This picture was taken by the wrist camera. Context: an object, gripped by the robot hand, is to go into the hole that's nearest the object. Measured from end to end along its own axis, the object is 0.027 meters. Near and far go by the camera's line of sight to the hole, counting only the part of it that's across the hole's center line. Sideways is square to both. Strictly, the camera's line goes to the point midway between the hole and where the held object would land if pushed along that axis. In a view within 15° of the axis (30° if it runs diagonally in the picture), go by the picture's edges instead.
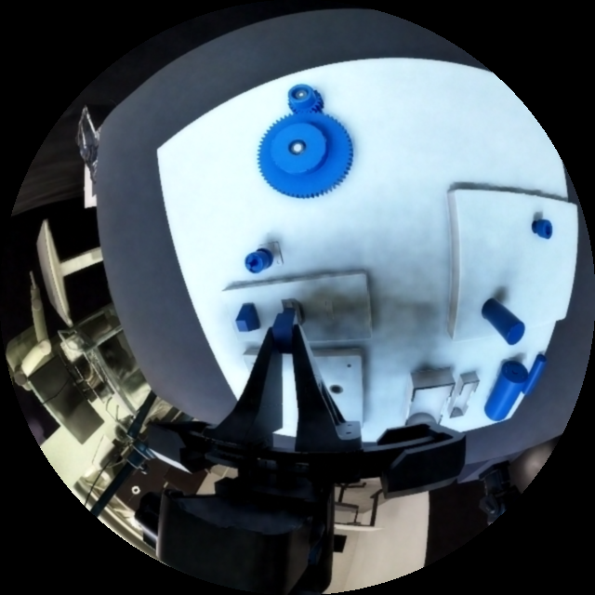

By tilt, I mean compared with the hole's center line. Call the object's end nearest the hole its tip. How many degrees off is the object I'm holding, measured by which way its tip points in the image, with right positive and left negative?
-9.9°

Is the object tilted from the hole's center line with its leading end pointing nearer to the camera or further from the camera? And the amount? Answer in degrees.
nearer, 1.1°
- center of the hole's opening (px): x=294, y=313
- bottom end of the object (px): x=291, y=317
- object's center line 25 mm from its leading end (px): x=284, y=339
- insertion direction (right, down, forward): [0.28, -0.38, 0.88]
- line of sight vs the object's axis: 36.0°
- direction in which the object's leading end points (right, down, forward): [0.14, -0.48, 0.86]
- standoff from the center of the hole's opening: 7 mm
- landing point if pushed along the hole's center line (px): x=294, y=312
